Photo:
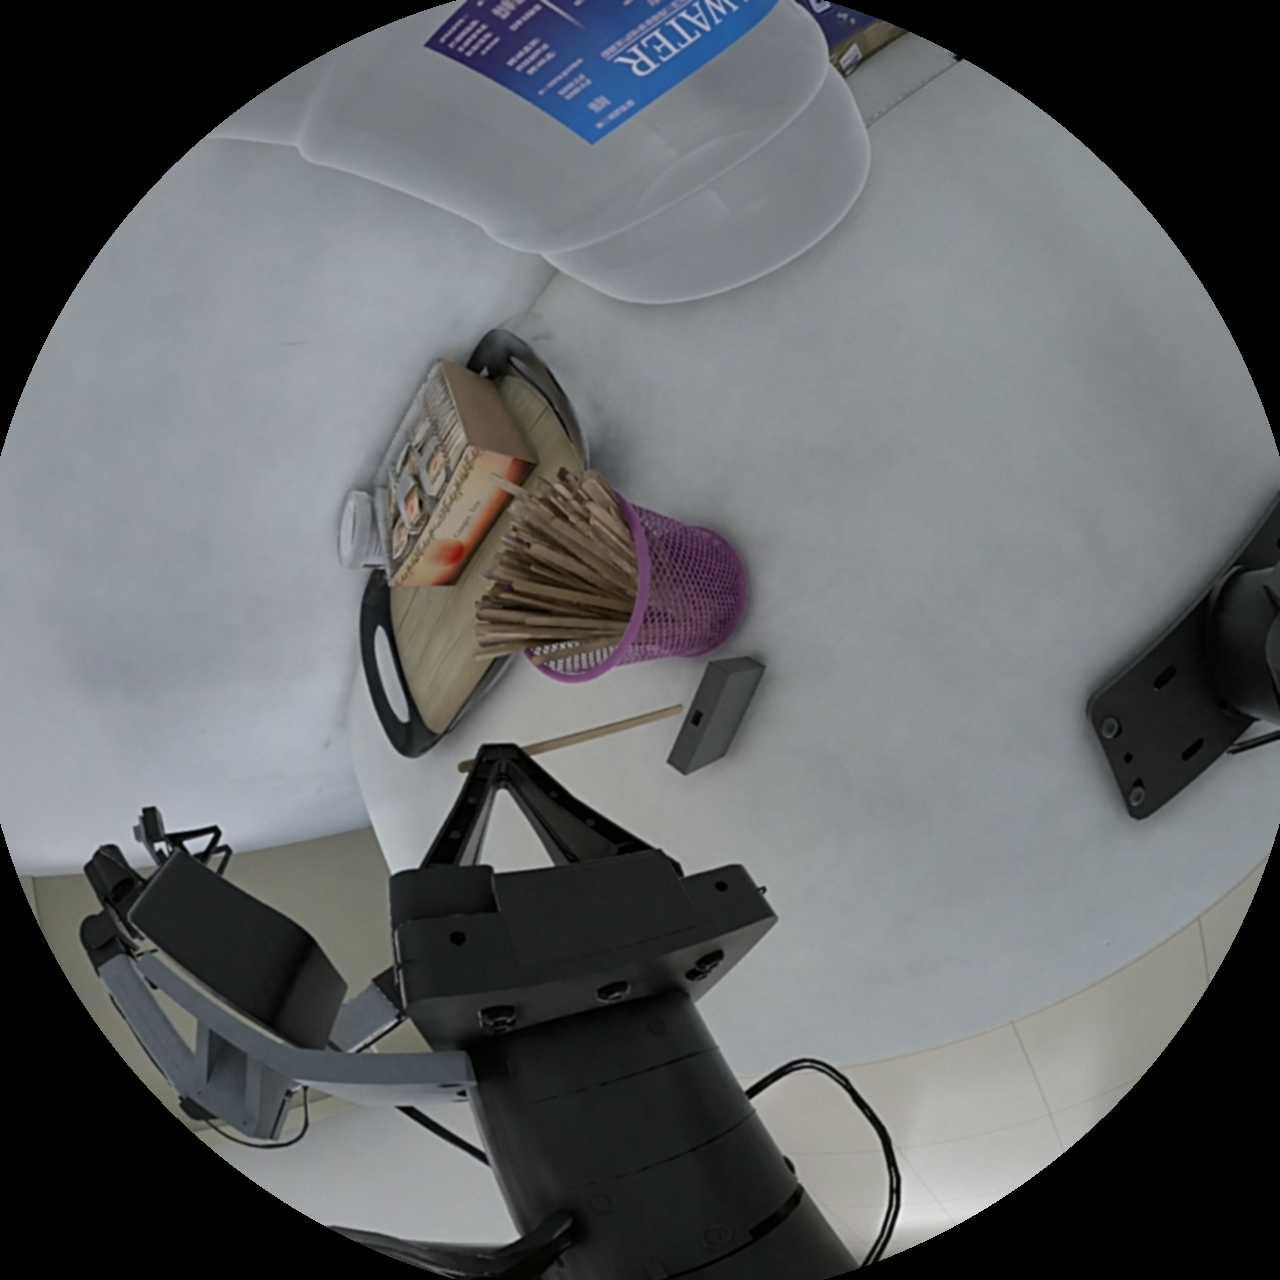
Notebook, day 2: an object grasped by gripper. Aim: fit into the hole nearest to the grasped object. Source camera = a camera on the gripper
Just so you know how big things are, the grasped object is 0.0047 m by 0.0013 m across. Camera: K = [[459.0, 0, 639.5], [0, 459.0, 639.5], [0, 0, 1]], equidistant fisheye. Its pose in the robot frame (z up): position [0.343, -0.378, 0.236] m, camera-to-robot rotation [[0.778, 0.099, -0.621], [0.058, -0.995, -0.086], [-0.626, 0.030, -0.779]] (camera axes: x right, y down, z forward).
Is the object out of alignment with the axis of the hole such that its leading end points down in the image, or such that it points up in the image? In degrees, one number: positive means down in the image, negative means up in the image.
-0.8

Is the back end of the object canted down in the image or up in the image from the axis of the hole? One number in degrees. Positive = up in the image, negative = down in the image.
-0.8

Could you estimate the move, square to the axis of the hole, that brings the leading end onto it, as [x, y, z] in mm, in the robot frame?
[1.0, -6.9, 0.0]

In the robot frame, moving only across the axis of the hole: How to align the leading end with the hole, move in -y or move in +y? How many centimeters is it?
-y, 0.7 cm

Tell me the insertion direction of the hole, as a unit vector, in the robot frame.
[0.00, 0.00, -1.00]

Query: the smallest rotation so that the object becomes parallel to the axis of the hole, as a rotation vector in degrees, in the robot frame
[-6, 11, 0]

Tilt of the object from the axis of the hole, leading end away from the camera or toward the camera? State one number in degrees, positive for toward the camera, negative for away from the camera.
+12.3

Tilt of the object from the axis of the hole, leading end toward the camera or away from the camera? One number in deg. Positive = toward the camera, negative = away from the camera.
+12.3

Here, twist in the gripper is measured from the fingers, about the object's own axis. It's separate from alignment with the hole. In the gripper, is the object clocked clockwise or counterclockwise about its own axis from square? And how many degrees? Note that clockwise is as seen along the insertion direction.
Unclear from this view: somewhere between 24.0 degrees clockwise and 6.0 degrees counterclockwise. I'd look again from closer, or from another side.

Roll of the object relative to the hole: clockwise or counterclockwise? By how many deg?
Unclear from this view: probably between 13.0 degrees clockwise and 18.0 degrees counterclockwise. A closer look or another angle would help.
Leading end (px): (682, 708)
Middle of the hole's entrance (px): (696, 718)
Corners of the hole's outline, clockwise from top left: (696, 708), (703, 713), (697, 727), (690, 722)
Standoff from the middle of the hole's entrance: 1.2 cm
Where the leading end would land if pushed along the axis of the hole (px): (696, 704)
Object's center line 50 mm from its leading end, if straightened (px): (611, 726)
